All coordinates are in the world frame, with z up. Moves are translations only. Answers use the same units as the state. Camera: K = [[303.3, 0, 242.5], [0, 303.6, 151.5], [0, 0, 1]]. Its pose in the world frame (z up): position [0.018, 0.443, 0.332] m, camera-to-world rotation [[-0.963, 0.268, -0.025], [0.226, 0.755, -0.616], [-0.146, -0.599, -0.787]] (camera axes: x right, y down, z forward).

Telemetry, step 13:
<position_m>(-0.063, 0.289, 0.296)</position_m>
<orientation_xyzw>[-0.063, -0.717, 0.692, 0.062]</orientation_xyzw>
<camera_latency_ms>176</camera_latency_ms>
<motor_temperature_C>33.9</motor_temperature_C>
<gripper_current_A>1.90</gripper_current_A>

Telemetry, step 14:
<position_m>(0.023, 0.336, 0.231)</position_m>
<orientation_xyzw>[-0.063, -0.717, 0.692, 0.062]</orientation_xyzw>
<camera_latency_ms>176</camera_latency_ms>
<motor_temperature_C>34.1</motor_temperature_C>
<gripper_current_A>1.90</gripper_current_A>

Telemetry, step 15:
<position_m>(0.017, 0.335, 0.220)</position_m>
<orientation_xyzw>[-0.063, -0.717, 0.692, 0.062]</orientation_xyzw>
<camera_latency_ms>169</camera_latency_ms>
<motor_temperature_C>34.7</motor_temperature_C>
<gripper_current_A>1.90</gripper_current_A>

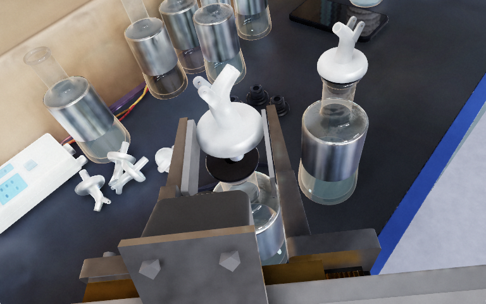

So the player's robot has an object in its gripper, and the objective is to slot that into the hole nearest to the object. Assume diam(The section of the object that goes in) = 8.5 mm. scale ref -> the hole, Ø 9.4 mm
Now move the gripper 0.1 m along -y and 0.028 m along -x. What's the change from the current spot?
(-0.028, -0.100, 0.000)

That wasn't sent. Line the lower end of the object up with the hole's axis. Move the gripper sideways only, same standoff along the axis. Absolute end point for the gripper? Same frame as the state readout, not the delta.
(0.020, 0.325, 0.220)

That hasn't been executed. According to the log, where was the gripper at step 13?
(-0.063, 0.289, 0.296)

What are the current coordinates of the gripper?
(0.017, 0.335, 0.220)
